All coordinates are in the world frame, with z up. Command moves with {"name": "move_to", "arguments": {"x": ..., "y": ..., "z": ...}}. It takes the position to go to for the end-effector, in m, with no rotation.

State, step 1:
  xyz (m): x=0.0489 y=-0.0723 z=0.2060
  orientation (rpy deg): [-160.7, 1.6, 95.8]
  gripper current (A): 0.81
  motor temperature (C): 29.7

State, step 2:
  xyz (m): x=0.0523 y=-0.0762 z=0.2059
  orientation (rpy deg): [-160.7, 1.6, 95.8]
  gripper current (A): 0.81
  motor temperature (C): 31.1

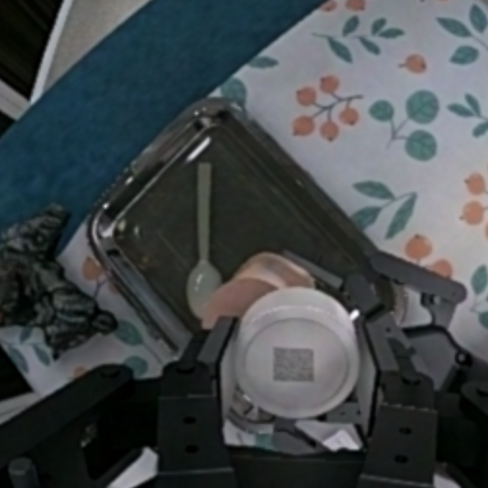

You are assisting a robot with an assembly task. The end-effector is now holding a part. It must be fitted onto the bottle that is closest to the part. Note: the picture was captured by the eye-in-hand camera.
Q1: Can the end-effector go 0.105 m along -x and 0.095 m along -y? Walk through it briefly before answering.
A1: Now at x=0.0523 y=-0.0762 z=0.2059
Move by x=-0.1050 y=-0.0950 z=0.0000
x: 0.0523 - 0.1050 = -0.0527
y: -0.0762 - 0.0950 = -0.1712
z: 0.2059 + 0.0000 = 0.2059
Answer: {"name": "move_to", "arguments": {"x": -0.0527, "y": -0.1712, "z": 0.2059}}

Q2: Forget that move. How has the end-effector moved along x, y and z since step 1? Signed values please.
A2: x=0.0034 y=-0.0039 z=-0.0001
